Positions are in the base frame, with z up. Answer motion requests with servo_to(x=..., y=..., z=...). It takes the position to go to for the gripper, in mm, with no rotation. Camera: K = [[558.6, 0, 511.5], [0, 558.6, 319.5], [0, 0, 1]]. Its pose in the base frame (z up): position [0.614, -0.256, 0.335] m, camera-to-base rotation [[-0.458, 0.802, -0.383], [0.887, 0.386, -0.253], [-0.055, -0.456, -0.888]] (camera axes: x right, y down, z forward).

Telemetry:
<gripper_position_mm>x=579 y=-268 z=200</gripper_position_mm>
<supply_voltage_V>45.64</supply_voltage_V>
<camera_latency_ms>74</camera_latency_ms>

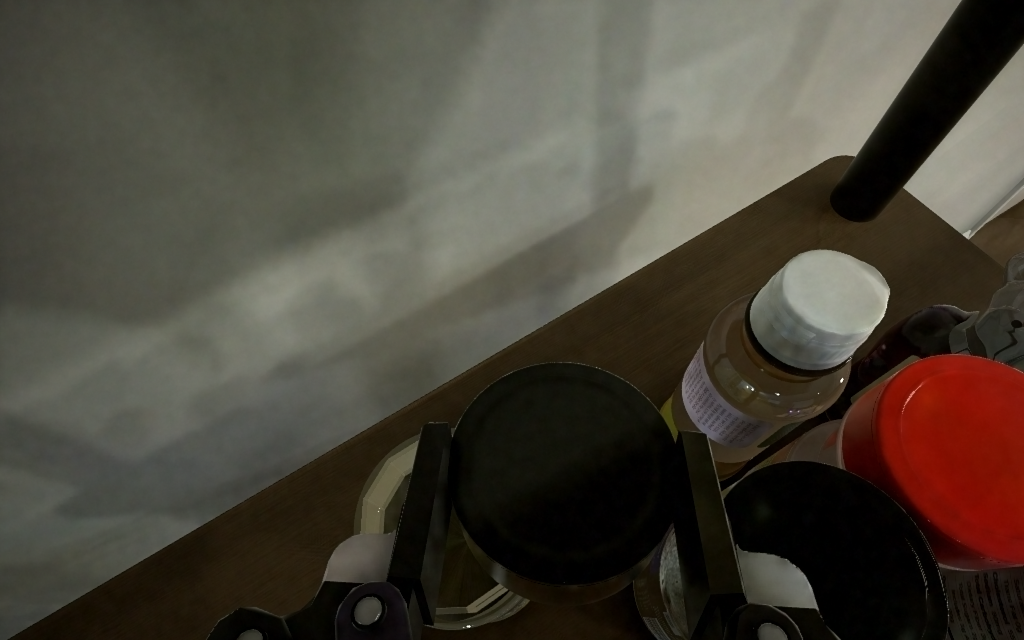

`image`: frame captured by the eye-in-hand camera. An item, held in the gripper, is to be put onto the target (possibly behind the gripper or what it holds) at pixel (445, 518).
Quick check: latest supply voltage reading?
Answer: 45.64 V
